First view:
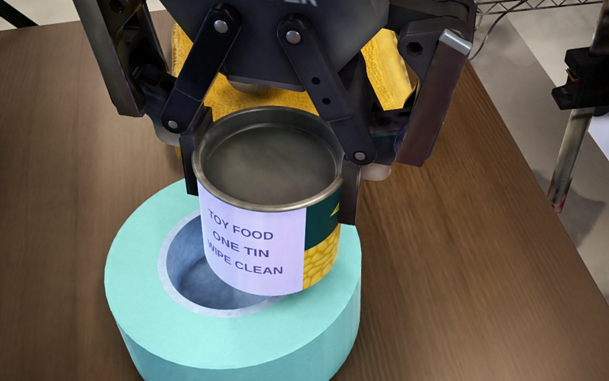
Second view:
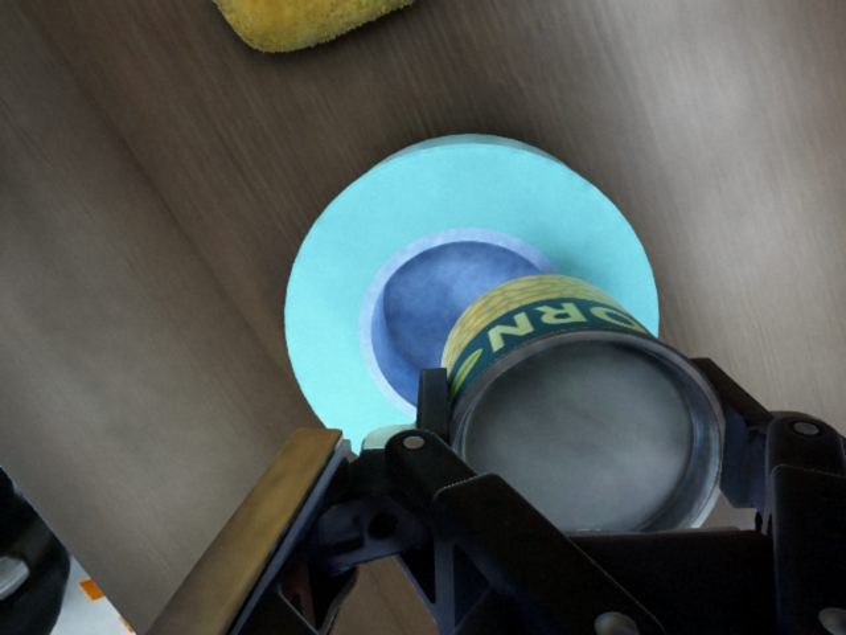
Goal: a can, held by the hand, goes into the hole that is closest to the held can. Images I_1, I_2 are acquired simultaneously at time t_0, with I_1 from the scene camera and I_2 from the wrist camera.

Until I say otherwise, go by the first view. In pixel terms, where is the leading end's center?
(271, 242)
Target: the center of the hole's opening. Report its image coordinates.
(233, 253)
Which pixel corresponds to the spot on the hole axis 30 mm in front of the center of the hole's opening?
(225, 213)
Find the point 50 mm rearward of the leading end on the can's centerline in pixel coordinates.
(271, 164)
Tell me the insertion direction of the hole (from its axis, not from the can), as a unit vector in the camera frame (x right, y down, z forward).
[0.05, 0.70, 0.72]
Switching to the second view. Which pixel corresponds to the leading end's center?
(541, 371)
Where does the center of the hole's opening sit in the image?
(467, 336)
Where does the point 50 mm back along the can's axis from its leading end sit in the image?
(578, 452)
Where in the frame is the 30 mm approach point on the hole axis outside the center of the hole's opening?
(466, 373)
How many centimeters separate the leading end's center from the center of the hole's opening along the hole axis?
1.97 cm
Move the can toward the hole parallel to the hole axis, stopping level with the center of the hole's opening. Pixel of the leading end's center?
(534, 347)
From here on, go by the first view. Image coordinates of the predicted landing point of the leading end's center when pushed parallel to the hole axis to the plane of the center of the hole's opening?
(274, 268)
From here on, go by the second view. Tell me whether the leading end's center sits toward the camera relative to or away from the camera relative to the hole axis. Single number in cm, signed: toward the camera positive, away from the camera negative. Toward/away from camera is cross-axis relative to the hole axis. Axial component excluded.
-0.70
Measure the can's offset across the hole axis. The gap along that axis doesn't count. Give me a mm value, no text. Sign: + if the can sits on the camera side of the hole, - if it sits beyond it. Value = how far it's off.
-7.0
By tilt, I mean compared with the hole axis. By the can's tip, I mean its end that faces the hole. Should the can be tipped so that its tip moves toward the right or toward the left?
Its tip should move toward the right.
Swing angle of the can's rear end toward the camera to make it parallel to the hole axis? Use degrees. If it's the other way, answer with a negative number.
-2
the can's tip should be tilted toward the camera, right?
yes
